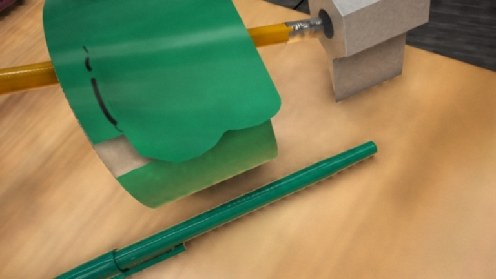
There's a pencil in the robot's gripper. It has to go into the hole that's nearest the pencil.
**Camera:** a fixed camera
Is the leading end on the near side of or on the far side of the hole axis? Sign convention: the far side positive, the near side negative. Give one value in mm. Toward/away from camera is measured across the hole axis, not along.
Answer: -0.8

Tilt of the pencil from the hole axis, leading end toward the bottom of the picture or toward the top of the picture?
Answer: Down

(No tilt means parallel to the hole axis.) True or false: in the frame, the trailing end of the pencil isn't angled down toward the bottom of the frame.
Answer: True

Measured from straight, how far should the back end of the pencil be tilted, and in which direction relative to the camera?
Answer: 12°, away from the camera

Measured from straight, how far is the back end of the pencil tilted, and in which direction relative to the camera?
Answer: 12°, toward the camera

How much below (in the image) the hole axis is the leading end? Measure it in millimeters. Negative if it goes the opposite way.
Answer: 0.2

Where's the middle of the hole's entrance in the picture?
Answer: (325, 24)

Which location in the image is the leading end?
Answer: (318, 27)

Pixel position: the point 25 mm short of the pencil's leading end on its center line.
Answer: (260, 37)

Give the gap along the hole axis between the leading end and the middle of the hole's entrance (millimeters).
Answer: 3.6 mm

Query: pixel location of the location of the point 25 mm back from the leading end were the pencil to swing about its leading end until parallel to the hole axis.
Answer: (260, 52)

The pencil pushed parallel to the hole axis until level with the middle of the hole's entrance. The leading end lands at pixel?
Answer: (326, 24)
